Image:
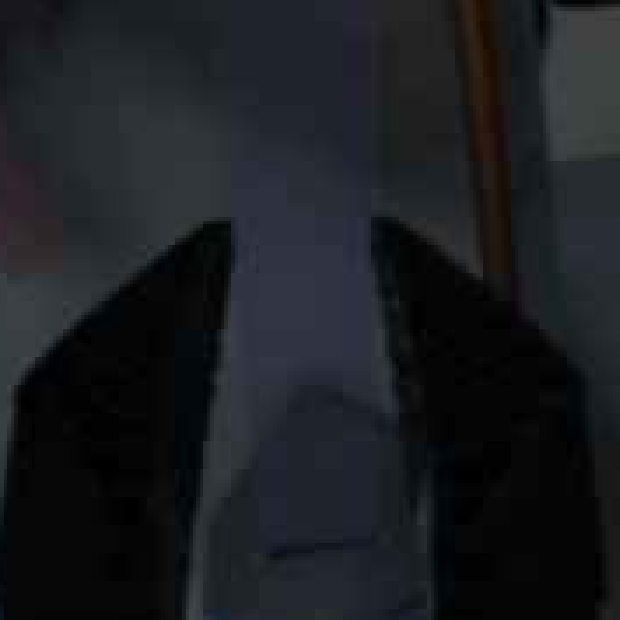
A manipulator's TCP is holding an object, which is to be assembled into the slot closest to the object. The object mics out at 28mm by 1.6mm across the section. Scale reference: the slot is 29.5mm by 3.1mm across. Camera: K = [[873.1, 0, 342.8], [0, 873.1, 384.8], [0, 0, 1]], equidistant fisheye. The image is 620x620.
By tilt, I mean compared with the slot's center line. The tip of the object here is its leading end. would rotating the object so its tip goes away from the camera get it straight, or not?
no
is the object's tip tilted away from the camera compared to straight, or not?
yes
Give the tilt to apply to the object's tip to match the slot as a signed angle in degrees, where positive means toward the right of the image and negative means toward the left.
+7°
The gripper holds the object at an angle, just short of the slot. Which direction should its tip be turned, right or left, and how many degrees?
Right, 7 degrees
